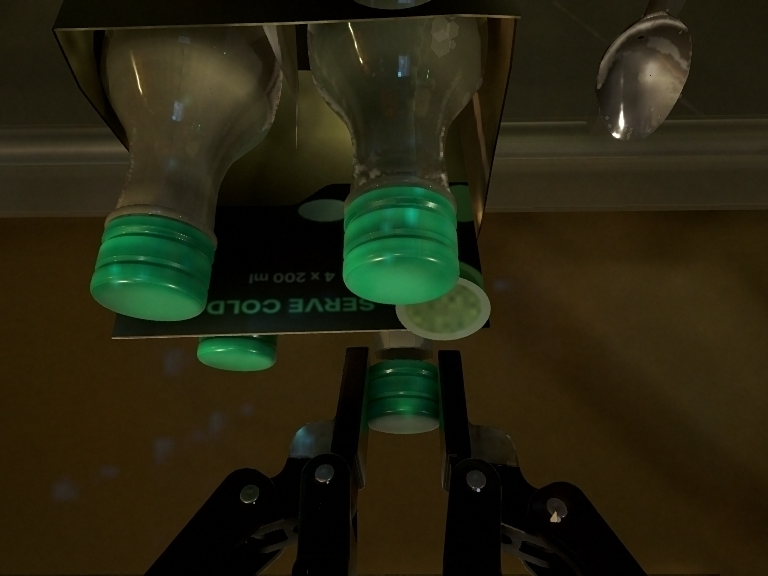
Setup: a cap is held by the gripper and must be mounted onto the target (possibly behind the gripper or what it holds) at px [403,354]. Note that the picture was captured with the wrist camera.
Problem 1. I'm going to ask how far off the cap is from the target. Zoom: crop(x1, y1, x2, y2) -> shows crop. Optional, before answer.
crop(320, 310, 460, 450)
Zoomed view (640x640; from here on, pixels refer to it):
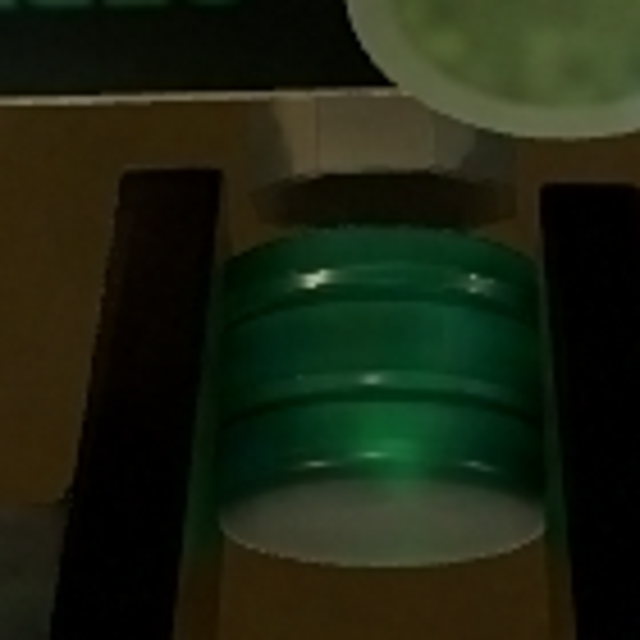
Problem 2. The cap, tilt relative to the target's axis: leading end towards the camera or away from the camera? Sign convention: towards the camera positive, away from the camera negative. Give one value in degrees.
-7
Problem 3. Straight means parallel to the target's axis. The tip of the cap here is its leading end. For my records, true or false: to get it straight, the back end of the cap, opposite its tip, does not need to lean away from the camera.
False
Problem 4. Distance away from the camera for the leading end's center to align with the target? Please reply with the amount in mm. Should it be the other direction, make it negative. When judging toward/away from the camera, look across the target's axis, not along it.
-4.0
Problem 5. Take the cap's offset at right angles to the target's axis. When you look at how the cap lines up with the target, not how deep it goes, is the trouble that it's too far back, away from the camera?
Yes
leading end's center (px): [381, 288]
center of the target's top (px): [383, 205]
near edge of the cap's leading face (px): [380, 219]
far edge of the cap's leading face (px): [382, 349]
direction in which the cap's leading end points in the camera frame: [0.03, -0.85, 0.52]
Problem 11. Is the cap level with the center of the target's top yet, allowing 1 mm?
no
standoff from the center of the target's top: 5.1 mm
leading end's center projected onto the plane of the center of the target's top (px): [380, 221]
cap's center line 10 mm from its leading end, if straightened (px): [383, 427]
